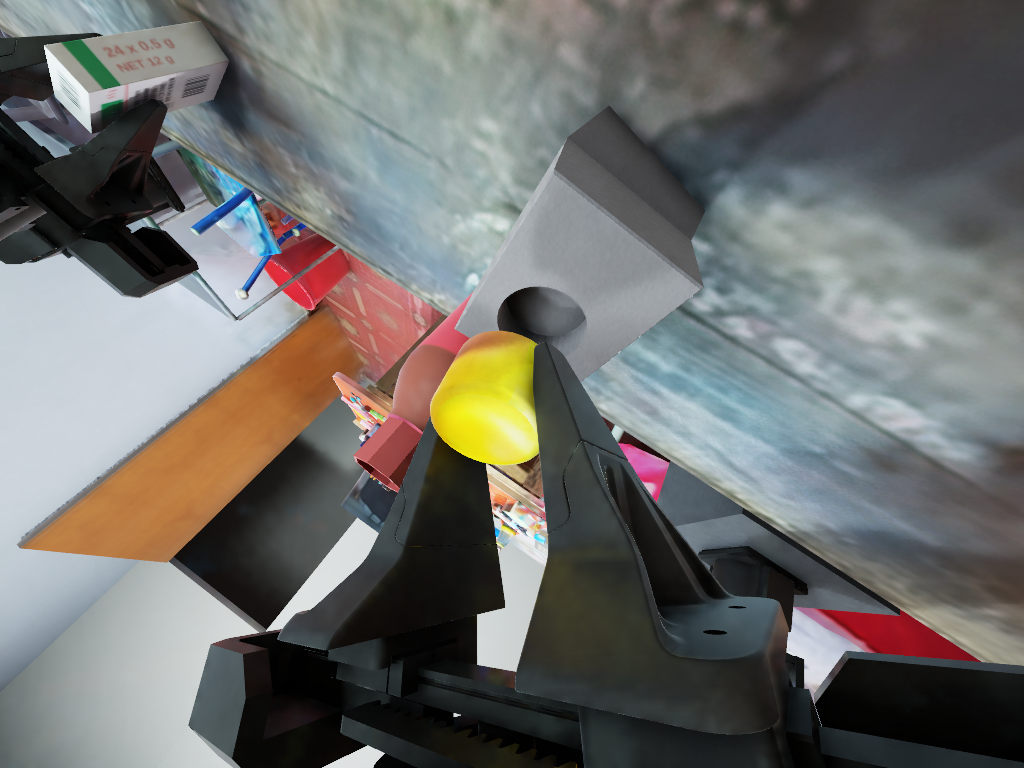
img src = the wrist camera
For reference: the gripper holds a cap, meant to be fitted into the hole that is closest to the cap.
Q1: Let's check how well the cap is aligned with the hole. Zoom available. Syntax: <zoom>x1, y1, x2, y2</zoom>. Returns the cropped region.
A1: <zoom>340, 200, 600, 460</zoom>
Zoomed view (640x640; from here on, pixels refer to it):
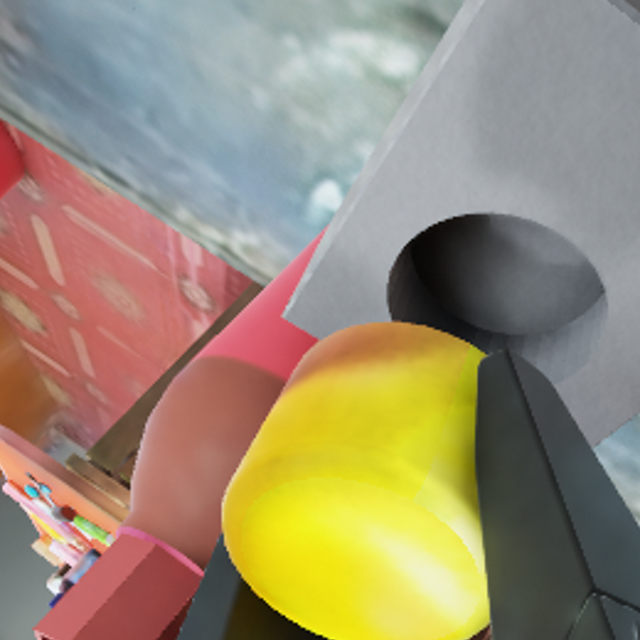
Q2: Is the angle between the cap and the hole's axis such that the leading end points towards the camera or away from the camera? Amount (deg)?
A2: Away, 6 deg
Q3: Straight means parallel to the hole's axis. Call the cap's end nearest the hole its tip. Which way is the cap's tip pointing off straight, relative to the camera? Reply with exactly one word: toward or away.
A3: away
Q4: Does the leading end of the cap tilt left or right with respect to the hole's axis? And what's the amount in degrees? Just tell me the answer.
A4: Right, 2 deg
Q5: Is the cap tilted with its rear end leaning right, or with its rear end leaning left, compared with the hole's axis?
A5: Left
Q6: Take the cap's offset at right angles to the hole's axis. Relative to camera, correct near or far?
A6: Far
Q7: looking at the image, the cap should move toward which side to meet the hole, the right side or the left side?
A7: the right side
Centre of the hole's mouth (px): (494, 311)
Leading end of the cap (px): (412, 421)
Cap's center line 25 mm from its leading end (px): (361, 559)
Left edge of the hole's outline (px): (387, 280)
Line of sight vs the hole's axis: 39 deg
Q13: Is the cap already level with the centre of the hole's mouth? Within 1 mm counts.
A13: No
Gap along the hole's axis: 28.2 mm
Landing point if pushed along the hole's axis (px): (453, 294)
